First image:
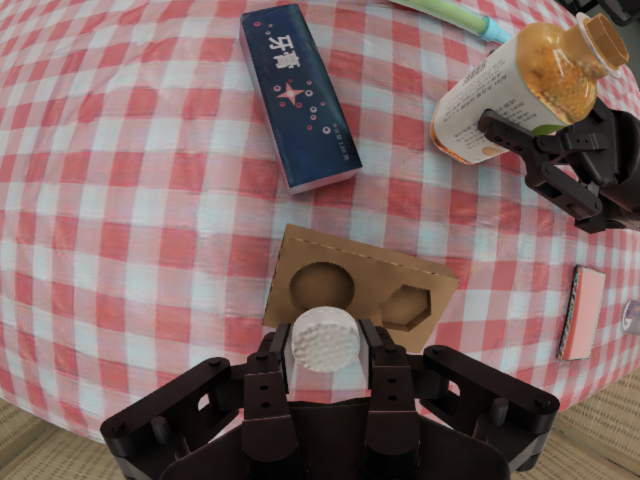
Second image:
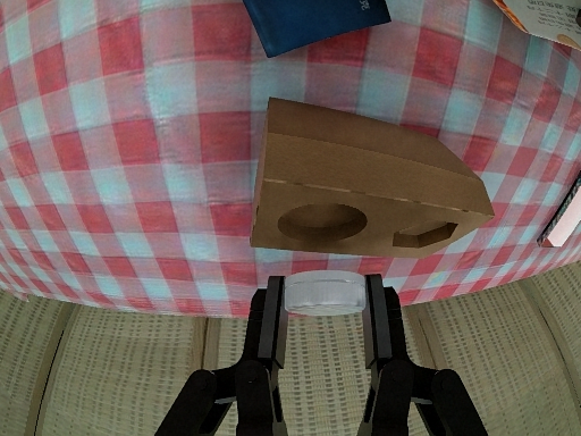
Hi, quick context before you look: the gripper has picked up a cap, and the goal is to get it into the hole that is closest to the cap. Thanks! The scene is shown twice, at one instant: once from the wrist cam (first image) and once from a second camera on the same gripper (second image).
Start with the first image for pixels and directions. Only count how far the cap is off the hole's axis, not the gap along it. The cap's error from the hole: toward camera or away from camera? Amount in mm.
Away from camera, 14.0 mm.
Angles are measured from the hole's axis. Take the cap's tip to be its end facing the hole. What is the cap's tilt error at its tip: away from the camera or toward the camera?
The tip is off by 2° away from the camera.
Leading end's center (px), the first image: [325, 333]
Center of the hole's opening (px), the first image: [321, 291]
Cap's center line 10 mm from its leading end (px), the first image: [325, 345]
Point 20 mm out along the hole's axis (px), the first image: [323, 311]
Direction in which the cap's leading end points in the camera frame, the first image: [-0.02, -0.34, 0.94]
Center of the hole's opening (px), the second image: [322, 225]
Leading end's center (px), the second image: [325, 281]
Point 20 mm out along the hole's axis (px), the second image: [324, 271]
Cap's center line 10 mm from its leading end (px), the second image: [325, 303]
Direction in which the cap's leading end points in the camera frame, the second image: [0.04, -0.88, 0.48]
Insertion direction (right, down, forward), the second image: [0.01, -0.89, 0.45]
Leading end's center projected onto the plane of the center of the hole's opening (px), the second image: [323, 238]
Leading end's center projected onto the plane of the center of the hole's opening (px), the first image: [323, 311]
